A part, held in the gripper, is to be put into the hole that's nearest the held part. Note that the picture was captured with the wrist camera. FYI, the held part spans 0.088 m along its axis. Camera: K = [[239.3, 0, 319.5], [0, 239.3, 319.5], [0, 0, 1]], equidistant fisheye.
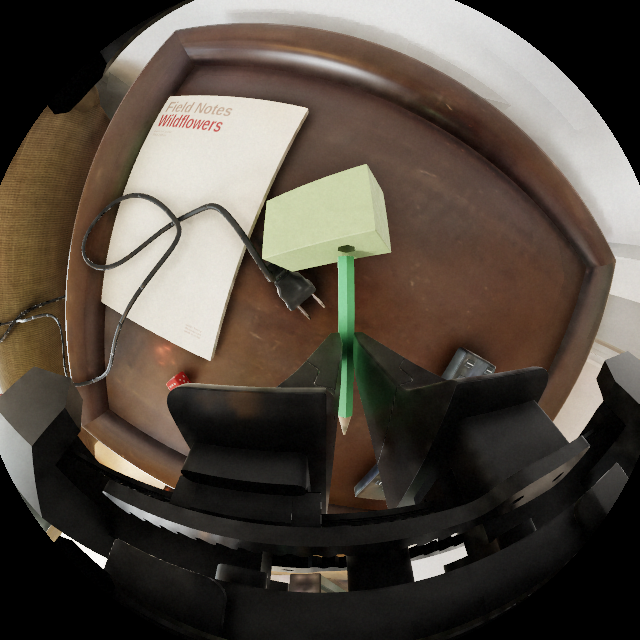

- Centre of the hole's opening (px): (346, 248)
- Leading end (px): (345, 256)
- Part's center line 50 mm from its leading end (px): (346, 366)
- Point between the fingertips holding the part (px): (344, 343)
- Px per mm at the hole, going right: 2.3
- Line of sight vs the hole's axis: 66°
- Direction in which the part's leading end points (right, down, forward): [-0.01, -0.99, -0.12]
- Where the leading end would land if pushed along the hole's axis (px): (345, 251)
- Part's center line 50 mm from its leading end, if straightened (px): (348, 372)

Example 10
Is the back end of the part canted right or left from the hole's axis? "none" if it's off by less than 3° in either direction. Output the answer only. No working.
none

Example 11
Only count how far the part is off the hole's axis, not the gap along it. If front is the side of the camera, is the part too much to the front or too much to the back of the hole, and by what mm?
Too much to the back, 3.3 mm.

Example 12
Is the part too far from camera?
Yes

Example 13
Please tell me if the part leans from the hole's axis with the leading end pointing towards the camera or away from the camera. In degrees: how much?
Towards, 14°

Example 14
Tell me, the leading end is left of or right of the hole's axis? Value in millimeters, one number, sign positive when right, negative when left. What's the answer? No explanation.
-0.6
